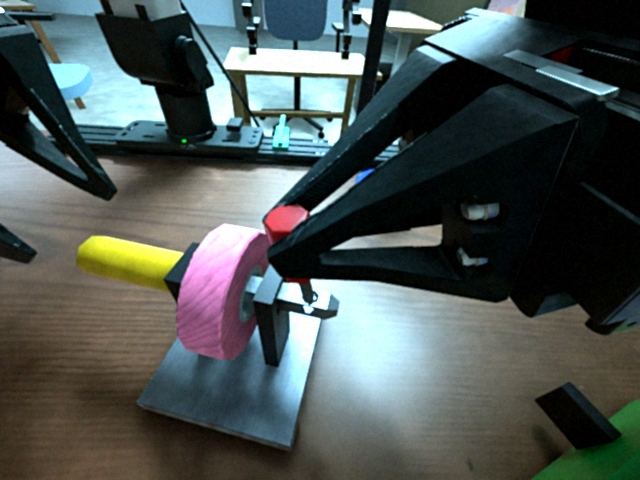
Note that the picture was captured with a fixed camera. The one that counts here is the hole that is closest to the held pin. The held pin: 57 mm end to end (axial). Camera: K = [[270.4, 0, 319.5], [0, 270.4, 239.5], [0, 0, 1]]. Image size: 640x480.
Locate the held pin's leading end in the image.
(310, 303)

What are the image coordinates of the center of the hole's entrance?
(310, 296)

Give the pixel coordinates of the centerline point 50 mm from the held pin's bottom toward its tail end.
(290, 231)

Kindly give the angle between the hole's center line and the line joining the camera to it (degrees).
33 degrees

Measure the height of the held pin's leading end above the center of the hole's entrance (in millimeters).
7.8 mm

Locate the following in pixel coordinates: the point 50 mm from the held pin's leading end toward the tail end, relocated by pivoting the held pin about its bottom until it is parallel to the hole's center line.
(316, 228)

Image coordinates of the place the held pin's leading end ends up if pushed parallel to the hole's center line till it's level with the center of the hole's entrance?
(309, 311)

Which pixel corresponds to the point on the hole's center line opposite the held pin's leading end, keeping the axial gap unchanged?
(310, 288)

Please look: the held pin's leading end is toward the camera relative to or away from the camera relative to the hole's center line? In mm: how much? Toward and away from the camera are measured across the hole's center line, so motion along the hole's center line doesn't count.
toward, 8.8 mm

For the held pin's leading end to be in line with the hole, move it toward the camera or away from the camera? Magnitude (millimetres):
away, 8.8 mm
